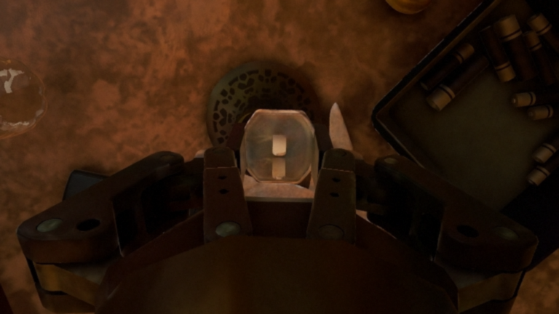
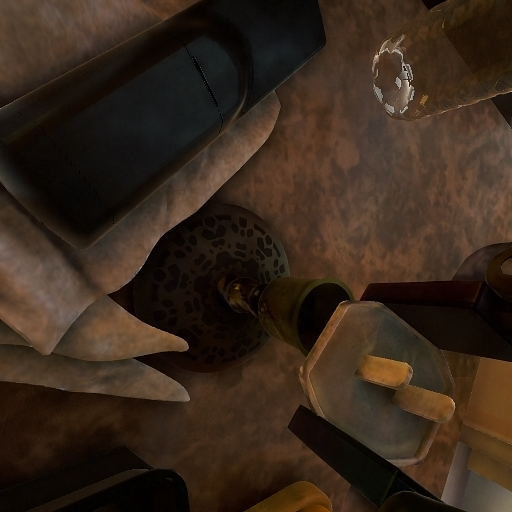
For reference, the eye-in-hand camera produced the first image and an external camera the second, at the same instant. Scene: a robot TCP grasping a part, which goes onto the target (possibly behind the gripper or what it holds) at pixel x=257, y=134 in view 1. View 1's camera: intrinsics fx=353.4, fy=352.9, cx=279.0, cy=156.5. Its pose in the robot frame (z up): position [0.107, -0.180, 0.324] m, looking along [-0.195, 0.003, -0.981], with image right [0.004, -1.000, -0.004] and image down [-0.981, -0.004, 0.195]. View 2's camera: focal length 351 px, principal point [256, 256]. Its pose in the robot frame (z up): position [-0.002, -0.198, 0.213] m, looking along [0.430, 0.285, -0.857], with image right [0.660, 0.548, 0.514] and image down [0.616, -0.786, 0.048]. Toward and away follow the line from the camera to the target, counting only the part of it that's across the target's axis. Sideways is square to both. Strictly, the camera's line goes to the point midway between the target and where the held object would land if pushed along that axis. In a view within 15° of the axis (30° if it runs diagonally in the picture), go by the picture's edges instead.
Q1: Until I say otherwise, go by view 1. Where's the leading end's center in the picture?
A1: [279, 146]
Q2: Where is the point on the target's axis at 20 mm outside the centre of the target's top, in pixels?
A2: [254, 139]
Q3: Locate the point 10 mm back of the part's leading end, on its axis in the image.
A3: [279, 156]
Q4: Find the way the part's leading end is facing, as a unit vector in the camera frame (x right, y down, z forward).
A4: [0.01, -0.50, 0.86]
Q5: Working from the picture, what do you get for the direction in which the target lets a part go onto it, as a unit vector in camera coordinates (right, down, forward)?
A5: [0.00, -0.20, 0.98]
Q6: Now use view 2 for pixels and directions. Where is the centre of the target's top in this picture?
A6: [326, 319]
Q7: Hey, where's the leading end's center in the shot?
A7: [376, 379]
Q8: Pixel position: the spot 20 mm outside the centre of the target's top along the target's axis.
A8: [372, 333]
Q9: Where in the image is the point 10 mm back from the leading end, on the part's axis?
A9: [401, 386]
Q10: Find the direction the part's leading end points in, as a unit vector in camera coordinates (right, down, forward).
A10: [-0.27, 0.16, 0.95]
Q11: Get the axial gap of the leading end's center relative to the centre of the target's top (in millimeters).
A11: 30 mm
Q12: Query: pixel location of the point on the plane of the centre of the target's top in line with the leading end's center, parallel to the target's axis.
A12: [304, 348]
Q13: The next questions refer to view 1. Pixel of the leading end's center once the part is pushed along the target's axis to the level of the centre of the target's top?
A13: [279, 137]
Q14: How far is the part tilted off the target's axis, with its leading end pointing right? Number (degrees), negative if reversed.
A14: 0
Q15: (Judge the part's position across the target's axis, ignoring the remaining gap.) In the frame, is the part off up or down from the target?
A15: down
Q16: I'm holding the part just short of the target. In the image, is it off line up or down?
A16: down
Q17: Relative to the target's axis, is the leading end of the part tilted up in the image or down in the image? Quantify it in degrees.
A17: up, 19°
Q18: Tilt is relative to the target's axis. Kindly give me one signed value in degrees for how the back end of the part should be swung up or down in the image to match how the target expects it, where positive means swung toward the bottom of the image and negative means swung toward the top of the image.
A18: -19°
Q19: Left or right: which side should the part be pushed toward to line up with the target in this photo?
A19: left
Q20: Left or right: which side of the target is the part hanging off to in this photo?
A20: right
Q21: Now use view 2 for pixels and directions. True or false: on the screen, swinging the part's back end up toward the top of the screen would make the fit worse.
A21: True
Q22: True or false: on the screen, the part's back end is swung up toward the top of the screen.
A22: True
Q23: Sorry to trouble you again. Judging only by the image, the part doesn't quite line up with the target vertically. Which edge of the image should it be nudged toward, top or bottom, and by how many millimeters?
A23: Top, 12 mm
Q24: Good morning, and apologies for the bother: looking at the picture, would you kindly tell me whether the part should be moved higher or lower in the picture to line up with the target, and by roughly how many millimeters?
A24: Higher, by 12 mm
